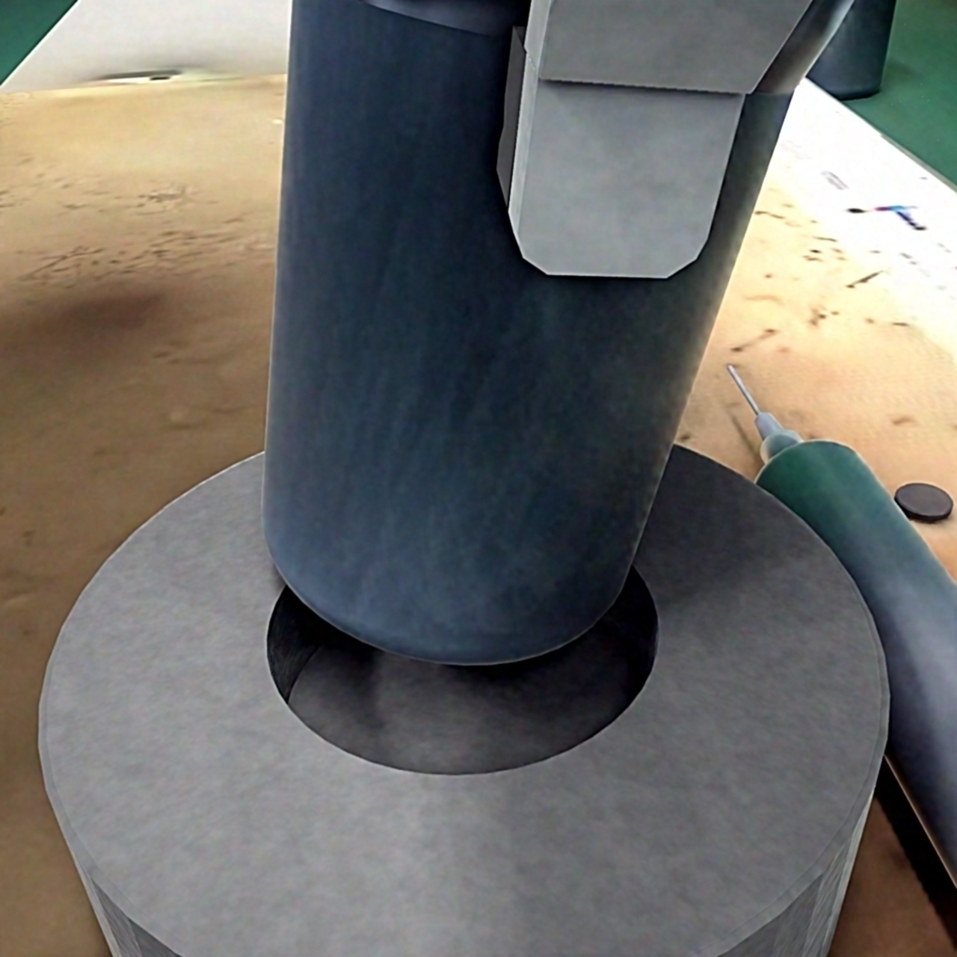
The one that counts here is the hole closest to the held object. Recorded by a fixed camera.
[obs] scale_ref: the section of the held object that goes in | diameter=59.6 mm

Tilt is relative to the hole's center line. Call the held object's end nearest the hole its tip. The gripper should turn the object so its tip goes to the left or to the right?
So the tip goes to the right.
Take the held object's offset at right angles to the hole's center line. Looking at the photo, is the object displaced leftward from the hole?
Yes
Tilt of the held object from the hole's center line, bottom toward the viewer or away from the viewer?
away
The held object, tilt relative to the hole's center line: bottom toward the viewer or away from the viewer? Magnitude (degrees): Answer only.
away, 2.8 deg
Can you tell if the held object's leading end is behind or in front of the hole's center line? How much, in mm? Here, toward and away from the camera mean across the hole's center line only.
behind, 13.7 mm
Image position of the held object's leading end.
(445, 536)
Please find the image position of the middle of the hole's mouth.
(462, 618)
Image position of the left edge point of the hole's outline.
(267, 631)
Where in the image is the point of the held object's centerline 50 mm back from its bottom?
(501, 260)
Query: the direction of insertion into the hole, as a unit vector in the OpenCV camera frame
[0.03, 0.82, 0.58]
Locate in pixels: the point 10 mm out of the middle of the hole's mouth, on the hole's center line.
(459, 569)
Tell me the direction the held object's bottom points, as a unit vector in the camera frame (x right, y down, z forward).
[-0.17, 0.78, 0.60]
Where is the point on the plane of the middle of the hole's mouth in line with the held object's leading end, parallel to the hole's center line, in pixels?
(447, 563)
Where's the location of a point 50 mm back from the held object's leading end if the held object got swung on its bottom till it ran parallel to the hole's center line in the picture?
(427, 249)
